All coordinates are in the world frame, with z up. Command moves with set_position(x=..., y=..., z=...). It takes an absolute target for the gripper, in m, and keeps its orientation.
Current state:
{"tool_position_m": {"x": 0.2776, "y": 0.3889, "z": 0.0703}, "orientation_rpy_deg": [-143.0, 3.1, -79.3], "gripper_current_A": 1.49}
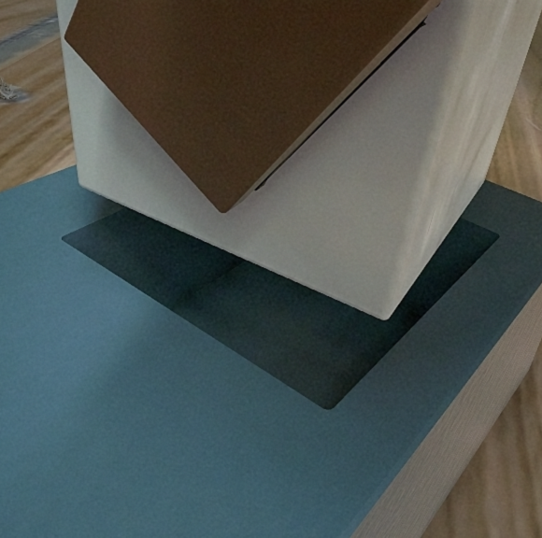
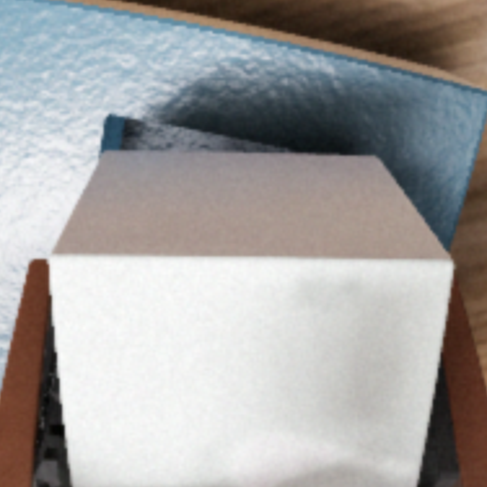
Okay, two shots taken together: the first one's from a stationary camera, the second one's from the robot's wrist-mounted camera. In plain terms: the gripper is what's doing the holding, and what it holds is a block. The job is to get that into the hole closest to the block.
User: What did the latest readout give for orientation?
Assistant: [-143.0, 3.1, -79.3]
